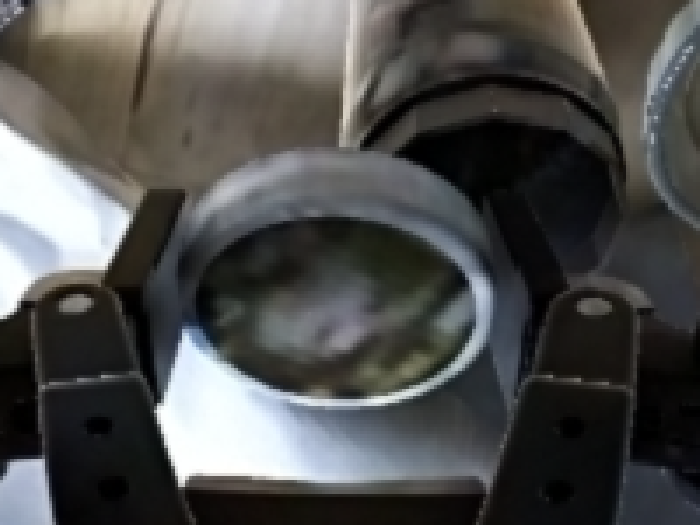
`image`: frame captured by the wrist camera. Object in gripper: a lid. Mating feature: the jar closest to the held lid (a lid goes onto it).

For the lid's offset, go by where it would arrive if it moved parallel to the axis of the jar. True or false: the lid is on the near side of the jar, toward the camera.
False

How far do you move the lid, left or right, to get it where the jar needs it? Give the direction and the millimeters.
27 mm right

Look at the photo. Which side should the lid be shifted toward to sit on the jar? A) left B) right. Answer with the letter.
B
